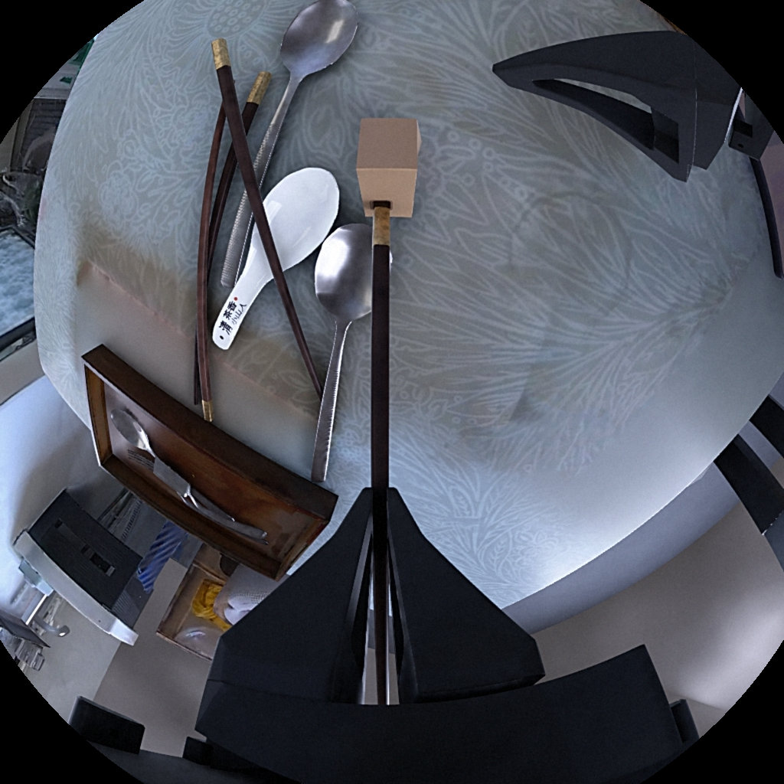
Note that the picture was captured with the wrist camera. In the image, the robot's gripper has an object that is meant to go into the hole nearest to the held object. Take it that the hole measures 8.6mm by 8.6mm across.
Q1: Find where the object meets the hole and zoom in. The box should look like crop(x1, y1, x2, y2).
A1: crop(340, 170, 440, 270)
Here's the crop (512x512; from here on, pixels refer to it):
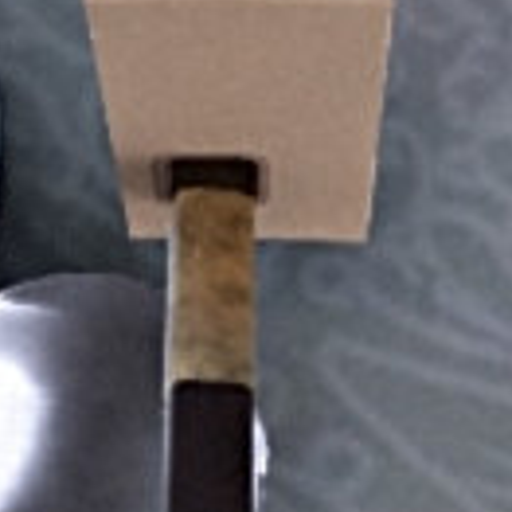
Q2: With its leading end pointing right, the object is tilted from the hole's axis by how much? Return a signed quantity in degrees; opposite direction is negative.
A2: -1
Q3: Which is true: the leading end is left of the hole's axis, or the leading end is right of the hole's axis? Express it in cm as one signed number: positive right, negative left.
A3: 0.02
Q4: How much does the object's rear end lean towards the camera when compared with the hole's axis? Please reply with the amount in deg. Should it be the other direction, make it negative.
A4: 13
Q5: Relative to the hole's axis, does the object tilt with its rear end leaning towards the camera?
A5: yes
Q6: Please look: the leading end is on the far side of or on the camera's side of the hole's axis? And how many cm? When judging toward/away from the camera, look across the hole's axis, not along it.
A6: far side, 0.03 cm
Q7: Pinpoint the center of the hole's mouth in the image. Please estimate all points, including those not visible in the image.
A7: (211, 180)
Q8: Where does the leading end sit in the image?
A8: (212, 208)
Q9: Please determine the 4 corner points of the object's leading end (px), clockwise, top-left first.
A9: (176, 178), (258, 186), (245, 236), (167, 229)
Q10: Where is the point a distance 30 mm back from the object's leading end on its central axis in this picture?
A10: (208, 485)
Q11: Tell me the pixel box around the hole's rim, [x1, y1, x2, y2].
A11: [159, 157, 260, 203]
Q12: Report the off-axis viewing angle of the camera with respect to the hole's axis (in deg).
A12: 61°
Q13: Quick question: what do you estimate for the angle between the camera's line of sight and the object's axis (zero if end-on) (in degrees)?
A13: 48°
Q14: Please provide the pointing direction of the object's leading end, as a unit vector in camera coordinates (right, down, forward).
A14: [0.00, -0.99, 0.16]
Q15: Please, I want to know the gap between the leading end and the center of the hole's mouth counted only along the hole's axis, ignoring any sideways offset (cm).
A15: 0.27 cm
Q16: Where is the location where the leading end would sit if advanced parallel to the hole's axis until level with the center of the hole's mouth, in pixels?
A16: (213, 182)
